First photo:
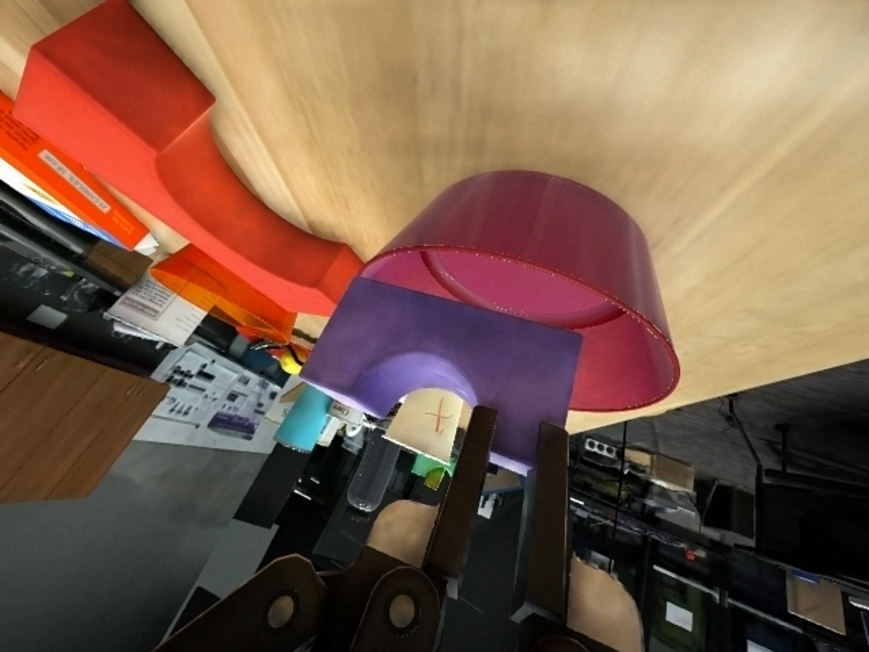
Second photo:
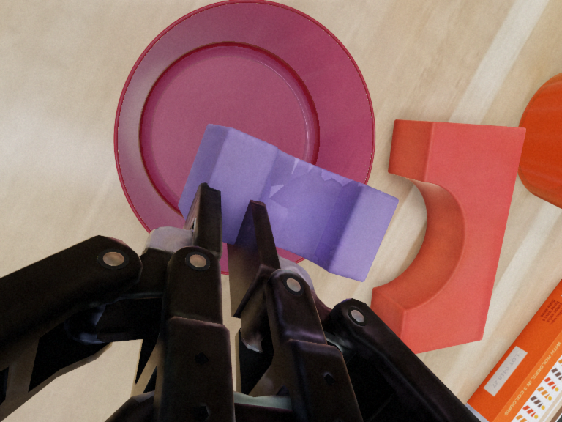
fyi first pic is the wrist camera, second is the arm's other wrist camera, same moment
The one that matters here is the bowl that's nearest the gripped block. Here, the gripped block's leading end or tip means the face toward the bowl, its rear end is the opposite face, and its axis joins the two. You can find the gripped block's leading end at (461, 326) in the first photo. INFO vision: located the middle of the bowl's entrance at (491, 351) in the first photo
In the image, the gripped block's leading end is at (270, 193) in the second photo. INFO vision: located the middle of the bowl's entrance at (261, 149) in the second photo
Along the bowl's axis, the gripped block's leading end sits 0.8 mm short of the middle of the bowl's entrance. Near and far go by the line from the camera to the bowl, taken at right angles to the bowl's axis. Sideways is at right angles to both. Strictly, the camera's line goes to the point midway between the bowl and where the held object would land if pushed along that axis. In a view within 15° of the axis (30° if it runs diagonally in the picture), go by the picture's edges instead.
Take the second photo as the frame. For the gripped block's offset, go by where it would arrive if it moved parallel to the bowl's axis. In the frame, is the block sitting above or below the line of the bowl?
Below

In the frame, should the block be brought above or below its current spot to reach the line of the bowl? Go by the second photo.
Above

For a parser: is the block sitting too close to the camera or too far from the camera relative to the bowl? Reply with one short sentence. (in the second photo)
It is too far from the camera.

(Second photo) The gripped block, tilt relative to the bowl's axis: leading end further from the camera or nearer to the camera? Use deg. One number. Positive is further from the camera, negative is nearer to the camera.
+1

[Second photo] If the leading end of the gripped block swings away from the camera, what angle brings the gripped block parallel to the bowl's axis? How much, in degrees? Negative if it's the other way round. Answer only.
-1
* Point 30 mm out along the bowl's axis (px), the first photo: (467, 424)
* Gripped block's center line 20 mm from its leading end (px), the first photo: (442, 376)
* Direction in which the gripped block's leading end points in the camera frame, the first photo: [0.35, -0.85, 0.38]
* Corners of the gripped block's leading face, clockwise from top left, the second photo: (207, 122), (351, 182), (322, 252), (176, 206)
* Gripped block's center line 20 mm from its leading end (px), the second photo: (286, 203)
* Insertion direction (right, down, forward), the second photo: [-0.37, -0.25, 0.90]
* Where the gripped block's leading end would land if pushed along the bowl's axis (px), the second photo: (270, 193)
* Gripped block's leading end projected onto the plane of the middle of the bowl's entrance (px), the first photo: (461, 324)

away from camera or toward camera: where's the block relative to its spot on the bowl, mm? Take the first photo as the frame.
toward camera, 14.8 mm

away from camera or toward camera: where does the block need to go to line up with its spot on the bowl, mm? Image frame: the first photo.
away from camera, 14.8 mm
